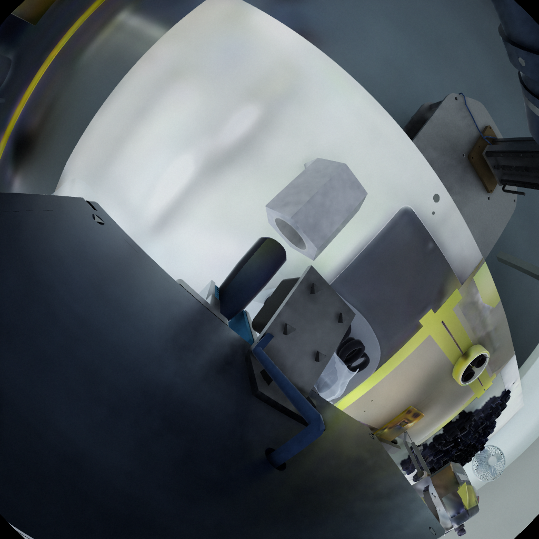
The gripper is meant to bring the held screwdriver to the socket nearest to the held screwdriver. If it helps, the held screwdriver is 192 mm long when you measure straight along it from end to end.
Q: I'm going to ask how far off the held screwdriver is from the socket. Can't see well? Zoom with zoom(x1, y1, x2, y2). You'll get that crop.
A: zoom(180, 190, 350, 360)
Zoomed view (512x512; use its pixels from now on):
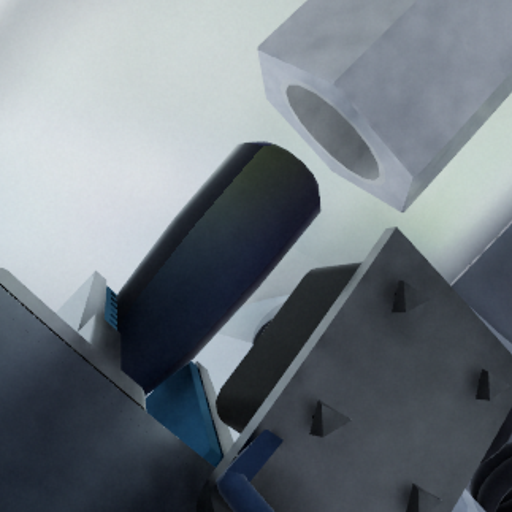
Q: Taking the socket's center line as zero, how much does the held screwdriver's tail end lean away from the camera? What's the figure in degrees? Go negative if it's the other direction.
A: -12
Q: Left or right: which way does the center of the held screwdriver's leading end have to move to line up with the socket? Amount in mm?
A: 1.5 mm right
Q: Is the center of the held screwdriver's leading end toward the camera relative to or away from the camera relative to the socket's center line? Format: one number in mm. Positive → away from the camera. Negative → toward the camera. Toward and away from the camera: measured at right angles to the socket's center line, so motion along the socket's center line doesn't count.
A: +4.6
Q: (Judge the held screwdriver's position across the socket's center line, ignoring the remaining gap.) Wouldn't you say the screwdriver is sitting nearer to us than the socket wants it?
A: No
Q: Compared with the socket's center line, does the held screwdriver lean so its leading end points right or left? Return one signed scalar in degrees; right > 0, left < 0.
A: -4
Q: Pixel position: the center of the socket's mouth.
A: [332, 133]
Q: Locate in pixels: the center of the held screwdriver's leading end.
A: [288, 170]
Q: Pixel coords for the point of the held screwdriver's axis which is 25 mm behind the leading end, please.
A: [229, 242]
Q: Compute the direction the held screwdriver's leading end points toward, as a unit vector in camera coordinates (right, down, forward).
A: [0.59, -0.73, 0.34]
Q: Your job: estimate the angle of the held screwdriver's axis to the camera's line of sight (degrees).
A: 65
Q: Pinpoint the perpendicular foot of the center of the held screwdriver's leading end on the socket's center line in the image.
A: [295, 171]
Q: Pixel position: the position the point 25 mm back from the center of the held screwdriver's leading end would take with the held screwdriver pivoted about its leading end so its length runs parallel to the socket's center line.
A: [220, 240]
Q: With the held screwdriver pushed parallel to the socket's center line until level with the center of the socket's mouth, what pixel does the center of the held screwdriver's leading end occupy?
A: [324, 133]
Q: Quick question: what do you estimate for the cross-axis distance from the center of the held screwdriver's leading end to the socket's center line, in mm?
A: 4.9
